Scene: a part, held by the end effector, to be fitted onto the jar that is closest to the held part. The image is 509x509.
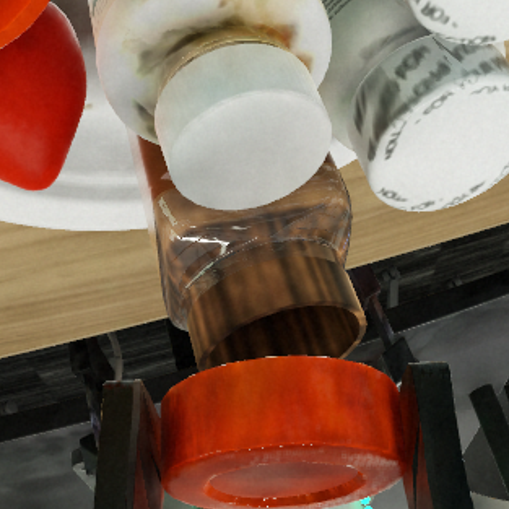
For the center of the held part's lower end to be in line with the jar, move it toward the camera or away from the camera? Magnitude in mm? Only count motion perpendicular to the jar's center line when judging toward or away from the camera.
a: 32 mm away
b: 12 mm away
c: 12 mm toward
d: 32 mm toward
b
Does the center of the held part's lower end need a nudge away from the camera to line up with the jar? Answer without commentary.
Yes
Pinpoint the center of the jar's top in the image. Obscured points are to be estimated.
(284, 351)
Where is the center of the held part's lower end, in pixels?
(280, 407)
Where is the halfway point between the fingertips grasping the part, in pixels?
(278, 380)
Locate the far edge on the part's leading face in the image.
(293, 445)
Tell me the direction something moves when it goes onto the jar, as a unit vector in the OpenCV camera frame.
[-0.25, -0.75, 0.61]
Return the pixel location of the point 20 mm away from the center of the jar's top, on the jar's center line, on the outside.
(313, 436)
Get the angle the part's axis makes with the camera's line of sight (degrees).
67.9 deg
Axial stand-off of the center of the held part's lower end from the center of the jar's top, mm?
17 mm
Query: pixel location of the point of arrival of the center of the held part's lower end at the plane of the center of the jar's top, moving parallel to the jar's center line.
(256, 332)
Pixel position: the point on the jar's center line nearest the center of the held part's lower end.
(307, 421)
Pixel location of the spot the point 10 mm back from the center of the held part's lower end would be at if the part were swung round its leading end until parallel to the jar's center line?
(295, 456)
